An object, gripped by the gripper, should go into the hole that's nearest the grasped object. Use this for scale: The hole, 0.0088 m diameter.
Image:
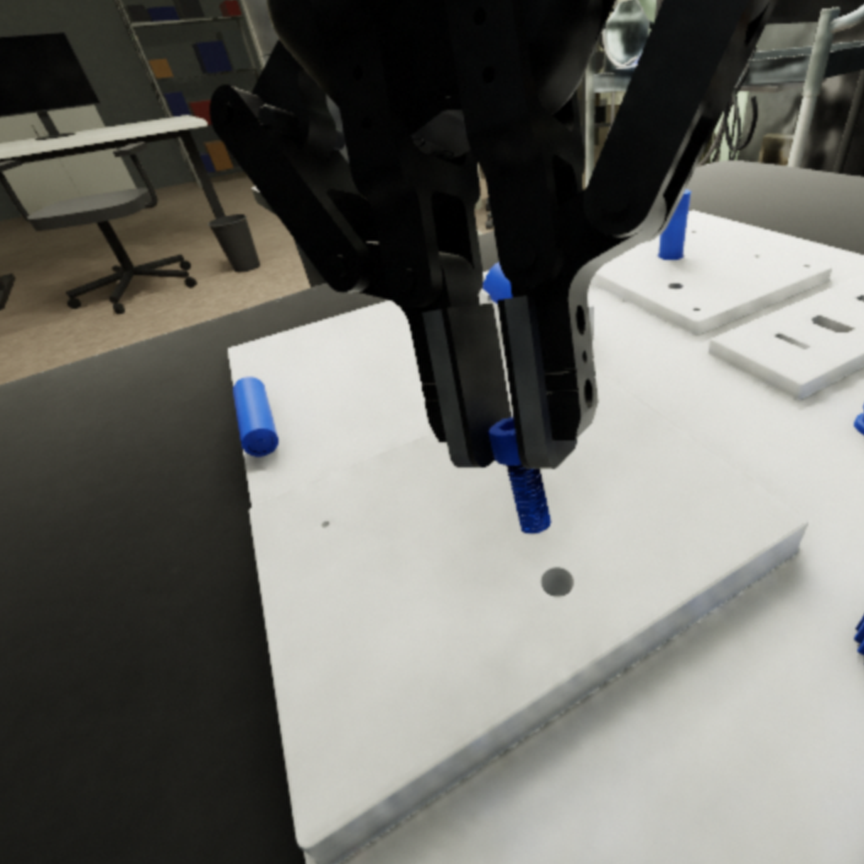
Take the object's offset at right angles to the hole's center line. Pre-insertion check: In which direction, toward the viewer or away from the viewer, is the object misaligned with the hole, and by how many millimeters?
Away from the viewer, 2 mm

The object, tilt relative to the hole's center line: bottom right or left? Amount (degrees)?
right, 7°

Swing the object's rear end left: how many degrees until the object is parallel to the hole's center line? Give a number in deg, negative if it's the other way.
-7

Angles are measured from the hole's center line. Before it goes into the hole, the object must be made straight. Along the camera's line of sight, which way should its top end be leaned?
Toward the camera

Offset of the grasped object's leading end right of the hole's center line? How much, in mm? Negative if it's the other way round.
-5

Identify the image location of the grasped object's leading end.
[536, 526]

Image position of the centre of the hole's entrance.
[557, 581]

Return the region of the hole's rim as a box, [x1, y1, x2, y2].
[541, 567, 573, 596]

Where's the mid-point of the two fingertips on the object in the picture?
[513, 426]

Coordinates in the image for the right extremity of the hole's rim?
[573, 580]

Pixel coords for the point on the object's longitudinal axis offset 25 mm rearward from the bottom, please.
[516, 436]

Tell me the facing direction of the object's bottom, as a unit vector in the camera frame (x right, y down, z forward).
[0.21, 0.94, 0.28]

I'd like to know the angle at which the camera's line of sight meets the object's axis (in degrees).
59°

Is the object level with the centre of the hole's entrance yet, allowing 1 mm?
no

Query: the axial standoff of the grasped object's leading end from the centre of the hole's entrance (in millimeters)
22 mm

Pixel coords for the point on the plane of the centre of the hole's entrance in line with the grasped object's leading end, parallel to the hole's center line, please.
[540, 577]

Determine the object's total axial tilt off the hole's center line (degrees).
21°
